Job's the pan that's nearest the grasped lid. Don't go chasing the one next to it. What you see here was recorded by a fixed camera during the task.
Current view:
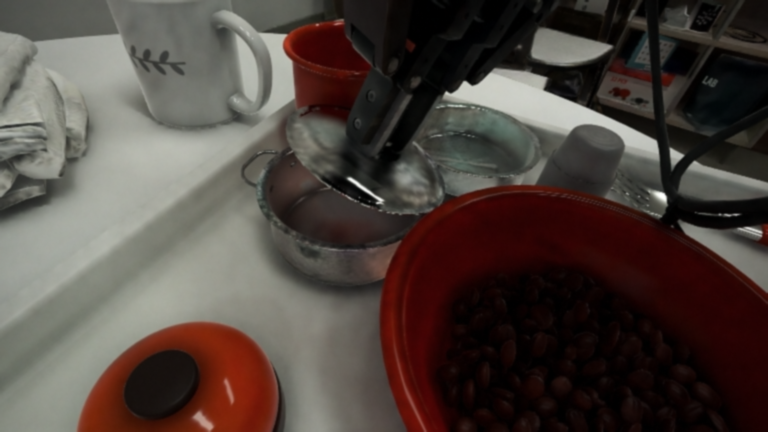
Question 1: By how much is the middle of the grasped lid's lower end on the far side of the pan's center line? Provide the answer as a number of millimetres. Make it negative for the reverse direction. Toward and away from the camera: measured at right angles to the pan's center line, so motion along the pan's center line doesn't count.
2.3
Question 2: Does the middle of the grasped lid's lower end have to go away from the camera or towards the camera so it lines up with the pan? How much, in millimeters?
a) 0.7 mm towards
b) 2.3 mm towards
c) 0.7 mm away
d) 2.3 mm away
b
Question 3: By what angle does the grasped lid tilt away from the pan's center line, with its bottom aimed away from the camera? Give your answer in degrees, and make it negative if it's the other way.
-3.6
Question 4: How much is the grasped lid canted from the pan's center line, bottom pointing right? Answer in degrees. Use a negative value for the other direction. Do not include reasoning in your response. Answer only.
-20.0
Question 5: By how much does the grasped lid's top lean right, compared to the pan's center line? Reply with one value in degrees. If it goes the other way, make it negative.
20.0
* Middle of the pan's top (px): [348, 183]
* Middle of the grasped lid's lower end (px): [370, 154]
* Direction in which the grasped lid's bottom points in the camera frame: [-0.42, 0.70, 0.58]
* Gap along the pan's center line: 18.4 mm
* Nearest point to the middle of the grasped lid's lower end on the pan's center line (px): [349, 156]
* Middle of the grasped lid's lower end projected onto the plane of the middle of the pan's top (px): [368, 181]
